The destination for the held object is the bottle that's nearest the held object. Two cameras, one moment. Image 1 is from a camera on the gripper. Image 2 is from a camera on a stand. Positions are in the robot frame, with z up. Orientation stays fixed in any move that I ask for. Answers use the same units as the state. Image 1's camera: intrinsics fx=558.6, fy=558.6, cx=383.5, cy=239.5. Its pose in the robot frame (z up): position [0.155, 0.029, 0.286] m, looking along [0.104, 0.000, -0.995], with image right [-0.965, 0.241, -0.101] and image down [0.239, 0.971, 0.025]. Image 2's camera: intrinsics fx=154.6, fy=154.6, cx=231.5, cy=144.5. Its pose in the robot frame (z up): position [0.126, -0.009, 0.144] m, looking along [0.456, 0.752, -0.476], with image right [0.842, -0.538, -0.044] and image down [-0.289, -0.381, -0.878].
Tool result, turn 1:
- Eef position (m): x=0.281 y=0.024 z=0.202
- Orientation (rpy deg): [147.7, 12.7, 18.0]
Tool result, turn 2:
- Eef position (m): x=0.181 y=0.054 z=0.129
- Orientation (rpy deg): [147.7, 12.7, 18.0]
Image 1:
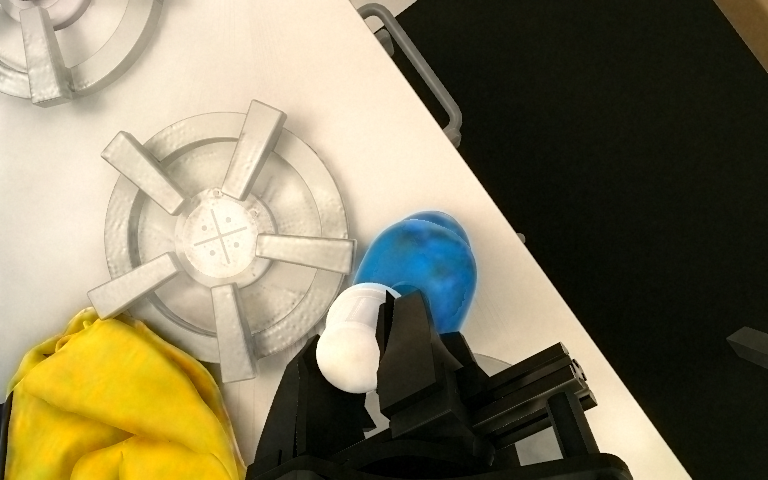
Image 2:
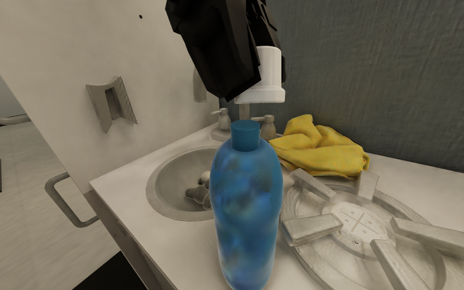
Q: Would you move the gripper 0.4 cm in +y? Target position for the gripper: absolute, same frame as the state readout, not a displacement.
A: x=0.181 y=0.058 z=0.129
